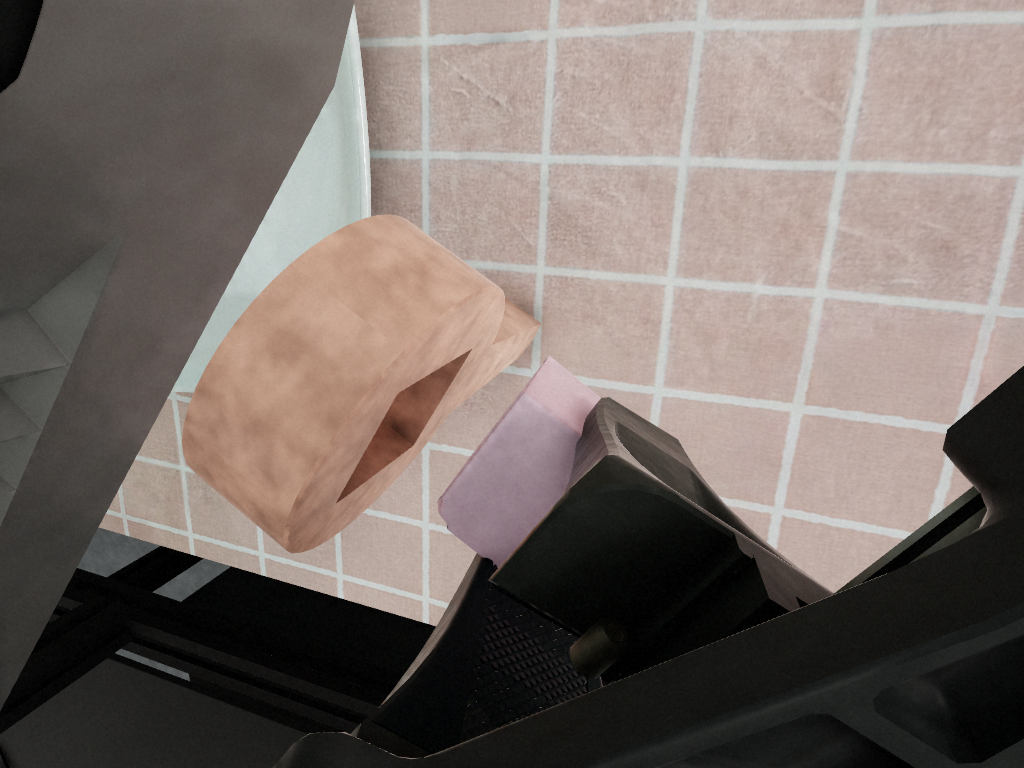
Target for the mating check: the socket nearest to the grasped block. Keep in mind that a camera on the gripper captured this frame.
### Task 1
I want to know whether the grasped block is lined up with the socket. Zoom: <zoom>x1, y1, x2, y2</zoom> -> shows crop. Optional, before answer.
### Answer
<zoom>160, 120, 650, 610</zoom>
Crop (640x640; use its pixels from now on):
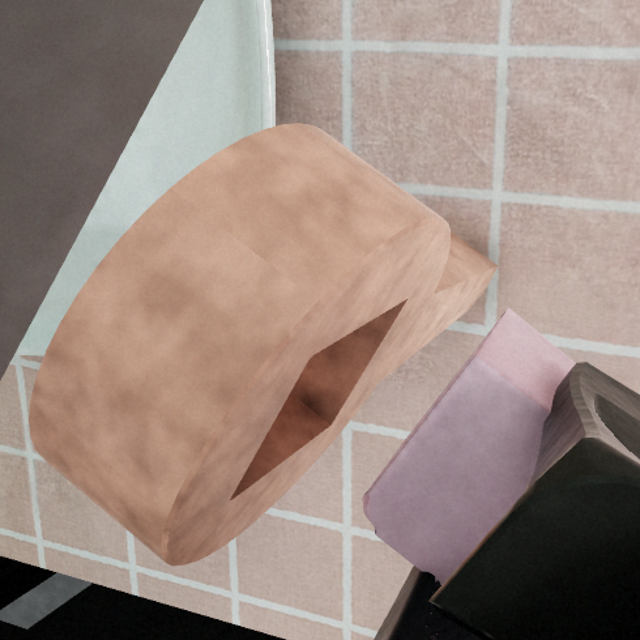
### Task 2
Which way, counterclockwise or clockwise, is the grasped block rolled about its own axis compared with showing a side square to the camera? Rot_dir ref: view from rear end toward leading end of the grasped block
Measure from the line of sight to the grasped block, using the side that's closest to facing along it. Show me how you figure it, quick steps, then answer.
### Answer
Across its leading end, its midline runs from (377, 476) to (495, 324)
Square to the camera, that would run from (372, 484) to (496, 322)
So it's rolled about 20° counterclockwise
Final answer: counterclockwise
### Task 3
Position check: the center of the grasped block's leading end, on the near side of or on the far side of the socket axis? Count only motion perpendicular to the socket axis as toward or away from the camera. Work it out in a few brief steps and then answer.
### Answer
Leading end at (435, 402), socket at (323, 394)
Gap along the axis ≈ 20.2 mm
Pushed straight in, it lands at (344, 333)
Its miss has a component of 21.3 px to the near side
Scale that way ≈ 1.26 px/mm
Offset = 21.3 / 1.26 = 16.9 mm
Final answer: near side
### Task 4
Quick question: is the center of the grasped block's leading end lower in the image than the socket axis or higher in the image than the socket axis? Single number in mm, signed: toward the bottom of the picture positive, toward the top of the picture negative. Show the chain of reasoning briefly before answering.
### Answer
Leading end at (435, 402), socket at (323, 394)
Gap along the axis ≈ 20.2 mm
Pushed straight in, it lands at (344, 333)
Its miss has a component of 61.5 px toward the top of the picture
Scale that way ≈ 5.41 px/mm
Offset = 61.5 / 5.41 = 11.4 mm
Final answer: -11.4
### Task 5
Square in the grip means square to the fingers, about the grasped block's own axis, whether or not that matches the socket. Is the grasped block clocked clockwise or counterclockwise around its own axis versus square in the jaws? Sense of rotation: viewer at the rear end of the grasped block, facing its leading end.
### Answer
clockwise
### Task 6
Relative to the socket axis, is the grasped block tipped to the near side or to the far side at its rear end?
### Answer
far side
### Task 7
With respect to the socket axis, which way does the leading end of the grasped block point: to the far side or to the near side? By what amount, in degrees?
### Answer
near side, 7°
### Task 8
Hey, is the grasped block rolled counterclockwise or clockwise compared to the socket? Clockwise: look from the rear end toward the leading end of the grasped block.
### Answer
clockwise
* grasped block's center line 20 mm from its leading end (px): (526, 473)
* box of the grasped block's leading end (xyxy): [348, 307, 508, 515]
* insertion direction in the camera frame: [-0.79, -0.60, 0.13]
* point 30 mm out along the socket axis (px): (444, 490)
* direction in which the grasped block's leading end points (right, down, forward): [-0.79, -0.61, 0.01]
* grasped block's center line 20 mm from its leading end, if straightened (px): (527, 473)
